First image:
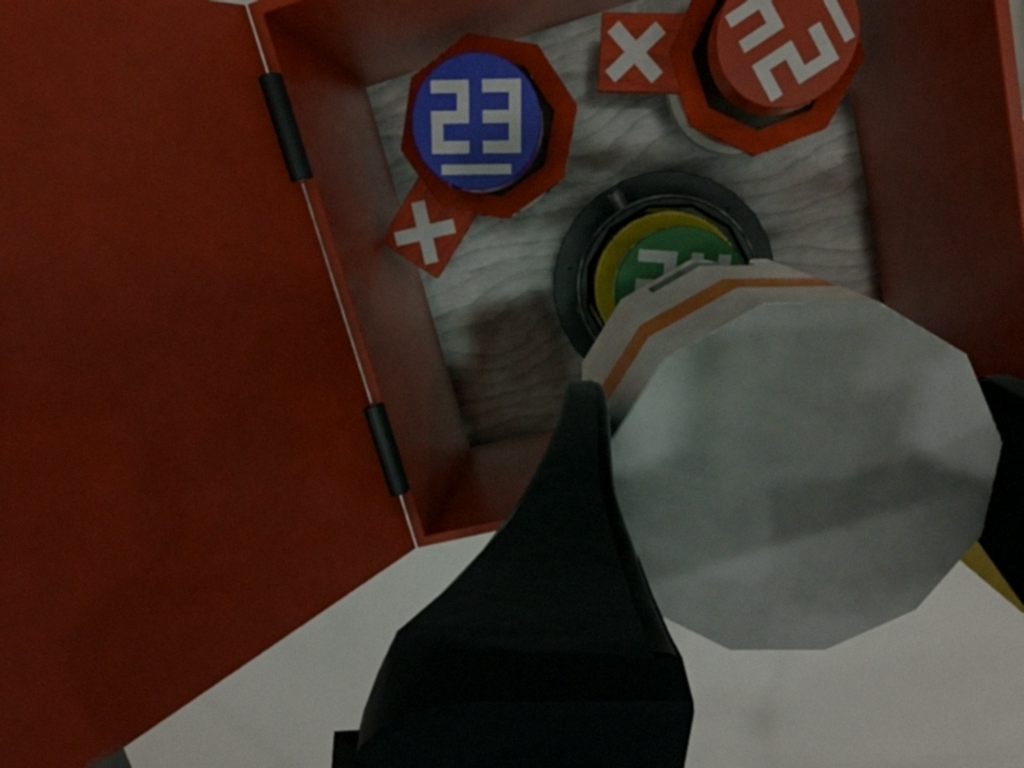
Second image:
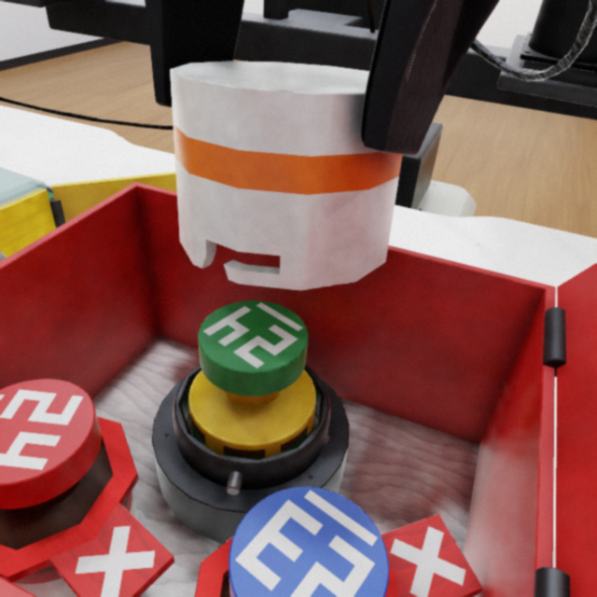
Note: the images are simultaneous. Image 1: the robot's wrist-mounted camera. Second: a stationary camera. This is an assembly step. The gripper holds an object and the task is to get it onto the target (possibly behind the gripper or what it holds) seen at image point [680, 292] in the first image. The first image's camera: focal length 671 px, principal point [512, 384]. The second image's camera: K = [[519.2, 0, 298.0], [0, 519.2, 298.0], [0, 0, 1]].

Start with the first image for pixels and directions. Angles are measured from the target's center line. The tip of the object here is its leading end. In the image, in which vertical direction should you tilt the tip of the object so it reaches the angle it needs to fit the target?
Down
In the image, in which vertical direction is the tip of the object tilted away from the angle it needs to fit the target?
Up
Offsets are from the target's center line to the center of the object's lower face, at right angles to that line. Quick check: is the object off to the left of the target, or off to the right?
It's off to the right.
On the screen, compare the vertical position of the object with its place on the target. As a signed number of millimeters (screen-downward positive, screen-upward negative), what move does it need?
-21.9 mm
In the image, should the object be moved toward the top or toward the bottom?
Top
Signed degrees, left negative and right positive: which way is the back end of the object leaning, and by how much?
+4.3°
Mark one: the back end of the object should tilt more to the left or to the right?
left
